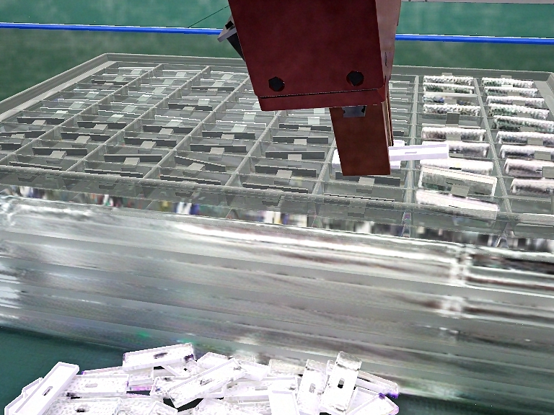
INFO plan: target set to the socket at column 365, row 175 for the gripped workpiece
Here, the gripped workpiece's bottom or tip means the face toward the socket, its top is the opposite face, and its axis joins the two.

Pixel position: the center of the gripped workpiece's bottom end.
(410, 155)

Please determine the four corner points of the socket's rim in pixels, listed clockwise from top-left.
(328, 163), (408, 170), (406, 187), (321, 180)

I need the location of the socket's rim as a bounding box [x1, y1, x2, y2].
[321, 163, 408, 187]

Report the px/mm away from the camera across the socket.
0.8

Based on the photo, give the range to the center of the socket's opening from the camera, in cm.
28.7 cm

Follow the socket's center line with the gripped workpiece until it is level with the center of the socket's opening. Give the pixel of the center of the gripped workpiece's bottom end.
(408, 173)

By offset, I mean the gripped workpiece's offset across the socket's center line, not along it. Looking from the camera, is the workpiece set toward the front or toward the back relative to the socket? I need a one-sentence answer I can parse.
It is set toward the back.

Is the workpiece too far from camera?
Yes

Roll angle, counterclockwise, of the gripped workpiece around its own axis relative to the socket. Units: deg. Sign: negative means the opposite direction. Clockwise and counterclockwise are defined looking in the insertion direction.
-3

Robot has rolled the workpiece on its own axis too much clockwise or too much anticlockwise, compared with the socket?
clockwise

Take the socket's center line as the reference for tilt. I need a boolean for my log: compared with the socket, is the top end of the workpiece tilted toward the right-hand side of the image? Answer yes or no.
no

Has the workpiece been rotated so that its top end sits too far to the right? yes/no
no
